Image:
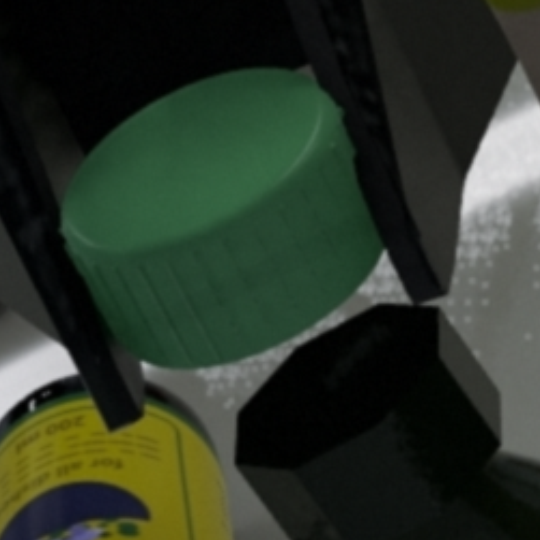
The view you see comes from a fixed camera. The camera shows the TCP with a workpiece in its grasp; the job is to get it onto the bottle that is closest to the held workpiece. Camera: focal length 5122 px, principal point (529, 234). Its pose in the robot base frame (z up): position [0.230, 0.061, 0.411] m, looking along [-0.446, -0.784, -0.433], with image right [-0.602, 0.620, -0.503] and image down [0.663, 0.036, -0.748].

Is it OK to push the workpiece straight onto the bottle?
Not yet. Tilt the workpiece's upper end 6° left and 6° farther from the camera, pivoting on its bottom. Then slide it straight on.

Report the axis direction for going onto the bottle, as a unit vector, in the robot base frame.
[0.00, 0.00, -1.00]

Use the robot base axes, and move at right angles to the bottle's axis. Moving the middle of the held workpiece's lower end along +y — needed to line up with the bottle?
yes

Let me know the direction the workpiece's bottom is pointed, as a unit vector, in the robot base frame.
[0.04, -0.14, -0.99]

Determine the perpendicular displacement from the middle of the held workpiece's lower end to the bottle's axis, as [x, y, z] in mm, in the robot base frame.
[0.4, 0.7, 0.0]

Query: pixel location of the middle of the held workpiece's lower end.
(255, 271)

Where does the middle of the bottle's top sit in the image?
(334, 384)

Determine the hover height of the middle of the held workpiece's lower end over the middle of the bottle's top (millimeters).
18

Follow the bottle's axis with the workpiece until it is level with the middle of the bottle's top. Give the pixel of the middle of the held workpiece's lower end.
(333, 382)

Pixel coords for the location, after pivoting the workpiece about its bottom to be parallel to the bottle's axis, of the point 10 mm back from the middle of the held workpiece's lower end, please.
(210, 209)
